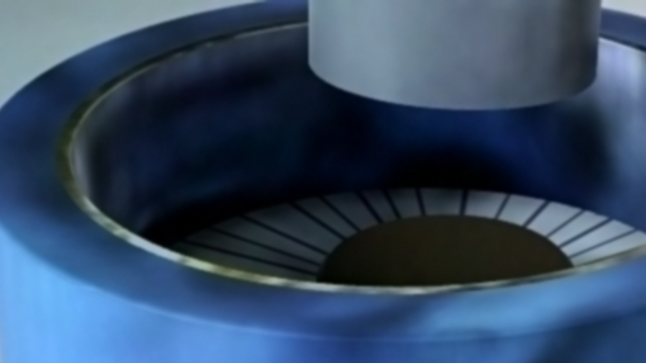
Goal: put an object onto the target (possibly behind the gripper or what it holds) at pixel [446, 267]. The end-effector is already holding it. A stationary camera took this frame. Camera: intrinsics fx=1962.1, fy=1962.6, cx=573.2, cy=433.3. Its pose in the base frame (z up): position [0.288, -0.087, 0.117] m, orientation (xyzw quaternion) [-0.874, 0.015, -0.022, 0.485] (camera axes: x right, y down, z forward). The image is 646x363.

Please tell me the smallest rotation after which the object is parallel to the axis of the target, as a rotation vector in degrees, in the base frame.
[5, -3, 0]
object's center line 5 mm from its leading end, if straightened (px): [452, 20]
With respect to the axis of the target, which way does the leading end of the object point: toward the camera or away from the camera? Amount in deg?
5° toward
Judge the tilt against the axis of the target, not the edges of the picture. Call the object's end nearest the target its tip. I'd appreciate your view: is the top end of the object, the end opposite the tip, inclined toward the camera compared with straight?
No
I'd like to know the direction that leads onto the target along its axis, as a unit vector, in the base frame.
[0.00, 0.00, -1.00]
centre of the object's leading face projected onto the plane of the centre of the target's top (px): [455, 251]
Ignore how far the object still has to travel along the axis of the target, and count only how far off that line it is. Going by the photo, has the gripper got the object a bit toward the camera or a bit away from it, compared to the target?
A bit away from the camera, 4 mm.
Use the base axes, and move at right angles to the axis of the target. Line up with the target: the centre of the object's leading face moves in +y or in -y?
-y
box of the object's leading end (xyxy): [308, 25, 595, 109]
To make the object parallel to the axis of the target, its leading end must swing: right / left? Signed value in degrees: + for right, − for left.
+3
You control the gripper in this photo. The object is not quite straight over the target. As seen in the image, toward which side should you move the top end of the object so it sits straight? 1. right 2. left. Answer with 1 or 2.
2
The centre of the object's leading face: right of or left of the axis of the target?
right
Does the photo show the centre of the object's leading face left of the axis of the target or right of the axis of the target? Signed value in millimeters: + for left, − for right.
-1
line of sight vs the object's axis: 73°
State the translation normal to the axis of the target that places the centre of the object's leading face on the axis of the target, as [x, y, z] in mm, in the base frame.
[-0.9, -4.1, 0.0]
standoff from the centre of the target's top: 23 mm
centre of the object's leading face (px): [453, 64]
